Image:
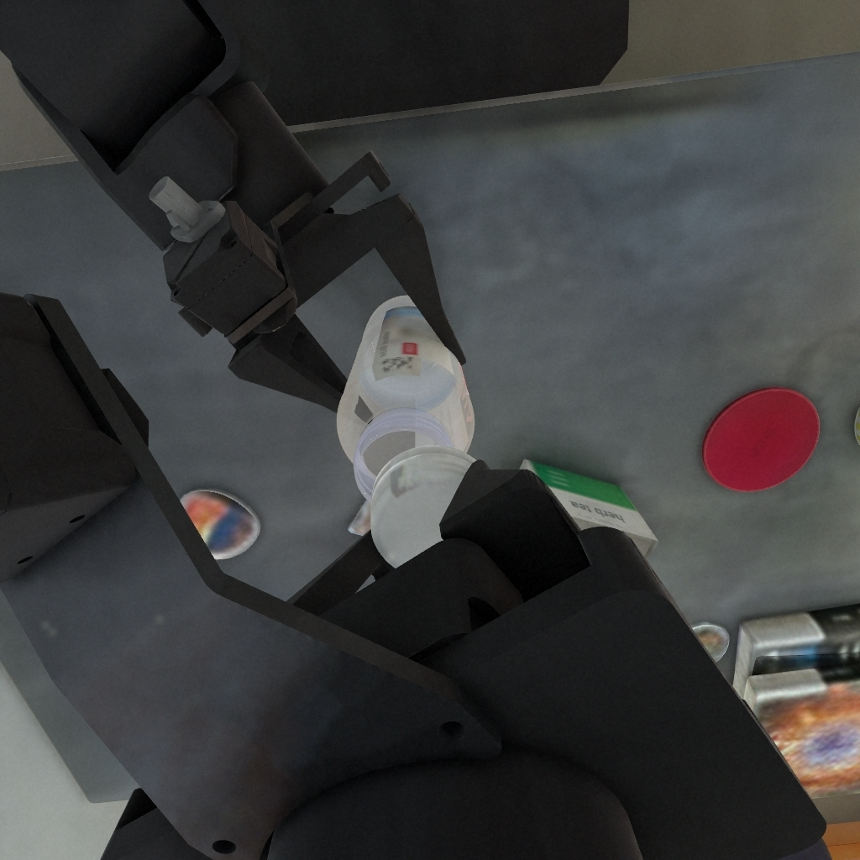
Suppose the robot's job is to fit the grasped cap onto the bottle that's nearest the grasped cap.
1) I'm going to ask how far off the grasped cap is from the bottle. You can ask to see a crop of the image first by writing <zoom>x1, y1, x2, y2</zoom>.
<zoom>310, 380, 590, 660</zoom>
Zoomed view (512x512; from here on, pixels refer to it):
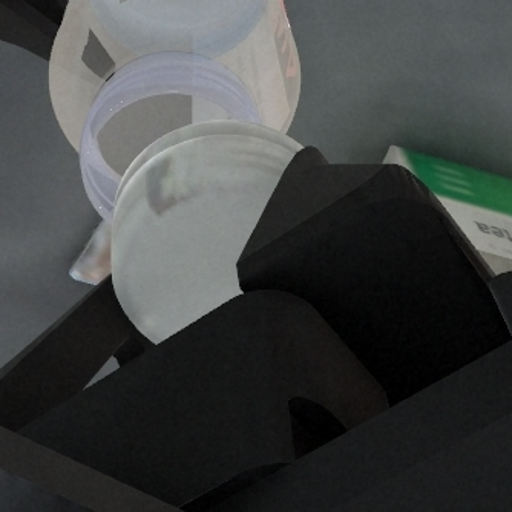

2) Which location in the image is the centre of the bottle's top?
(172, 171)

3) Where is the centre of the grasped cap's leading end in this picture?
(224, 215)

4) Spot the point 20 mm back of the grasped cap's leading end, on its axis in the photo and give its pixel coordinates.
(227, 277)

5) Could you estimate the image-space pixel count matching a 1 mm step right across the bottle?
5.3

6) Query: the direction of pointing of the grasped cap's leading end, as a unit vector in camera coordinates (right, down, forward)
[-0.02, -0.41, 0.91]

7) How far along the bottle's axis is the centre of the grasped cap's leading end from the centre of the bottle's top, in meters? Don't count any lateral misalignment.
0.0040 m

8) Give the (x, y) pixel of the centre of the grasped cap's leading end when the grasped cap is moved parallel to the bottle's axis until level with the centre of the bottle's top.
(223, 204)

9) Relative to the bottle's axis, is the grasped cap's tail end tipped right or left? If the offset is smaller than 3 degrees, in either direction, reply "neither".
neither

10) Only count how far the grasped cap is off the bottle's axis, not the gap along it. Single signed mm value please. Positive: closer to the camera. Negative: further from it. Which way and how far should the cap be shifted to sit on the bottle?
7.6

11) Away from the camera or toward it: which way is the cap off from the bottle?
away

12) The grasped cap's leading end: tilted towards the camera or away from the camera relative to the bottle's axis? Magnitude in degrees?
Towards, 0.1 degrees
